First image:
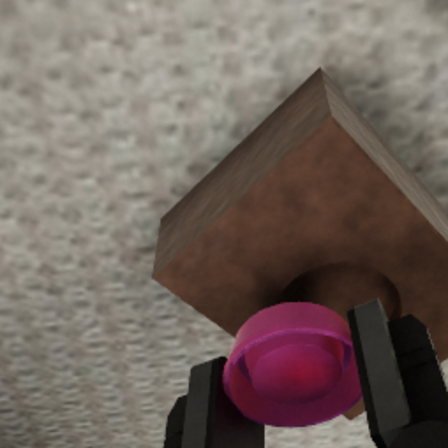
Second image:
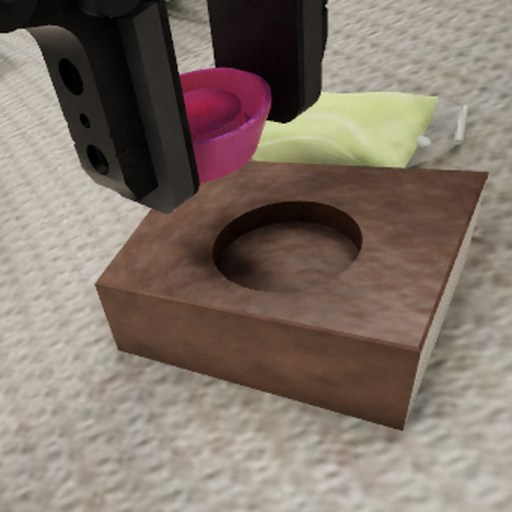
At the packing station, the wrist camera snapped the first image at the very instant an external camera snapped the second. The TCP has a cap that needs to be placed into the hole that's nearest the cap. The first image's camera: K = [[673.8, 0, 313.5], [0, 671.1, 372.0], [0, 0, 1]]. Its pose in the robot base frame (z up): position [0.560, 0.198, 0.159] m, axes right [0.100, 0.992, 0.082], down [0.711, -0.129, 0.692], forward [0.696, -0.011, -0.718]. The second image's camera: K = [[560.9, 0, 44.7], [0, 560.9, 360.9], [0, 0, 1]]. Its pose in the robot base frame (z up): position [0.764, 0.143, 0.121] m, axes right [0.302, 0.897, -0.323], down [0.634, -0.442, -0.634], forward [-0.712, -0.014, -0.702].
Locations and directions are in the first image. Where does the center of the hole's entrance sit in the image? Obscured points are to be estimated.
(337, 316)
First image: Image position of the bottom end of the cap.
(293, 345)
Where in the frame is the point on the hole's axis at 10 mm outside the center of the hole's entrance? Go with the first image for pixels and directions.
(342, 342)
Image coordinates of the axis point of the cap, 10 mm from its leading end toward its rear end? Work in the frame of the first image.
(297, 380)
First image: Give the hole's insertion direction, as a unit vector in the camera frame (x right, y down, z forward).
[-0.08, -0.69, 0.72]
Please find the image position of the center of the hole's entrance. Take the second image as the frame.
(283, 243)
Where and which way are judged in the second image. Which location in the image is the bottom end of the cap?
(198, 150)
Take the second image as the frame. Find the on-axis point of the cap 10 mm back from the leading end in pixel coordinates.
(194, 108)
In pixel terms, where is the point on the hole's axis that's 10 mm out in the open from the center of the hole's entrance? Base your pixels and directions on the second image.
(282, 208)
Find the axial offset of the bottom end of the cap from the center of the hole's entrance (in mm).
24.6 mm
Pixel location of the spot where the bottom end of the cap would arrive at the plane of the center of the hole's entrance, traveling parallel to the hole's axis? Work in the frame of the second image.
(211, 236)
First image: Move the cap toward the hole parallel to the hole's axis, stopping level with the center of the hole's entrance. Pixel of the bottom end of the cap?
(287, 277)
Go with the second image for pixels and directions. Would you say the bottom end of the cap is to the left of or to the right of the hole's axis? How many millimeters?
Left, 16.4 mm
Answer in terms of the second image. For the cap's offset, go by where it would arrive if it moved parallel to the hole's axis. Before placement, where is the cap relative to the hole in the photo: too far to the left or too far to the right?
It's too far to the left.
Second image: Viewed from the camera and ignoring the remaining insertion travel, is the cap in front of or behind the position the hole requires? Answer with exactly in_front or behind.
behind
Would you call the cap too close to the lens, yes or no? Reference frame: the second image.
No
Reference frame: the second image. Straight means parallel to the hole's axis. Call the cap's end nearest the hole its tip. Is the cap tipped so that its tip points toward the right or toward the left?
Its tip points toward the left.
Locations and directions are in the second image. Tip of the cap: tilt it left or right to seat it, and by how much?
Right by 2.7°
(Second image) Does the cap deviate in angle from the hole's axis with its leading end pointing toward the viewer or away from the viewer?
Away
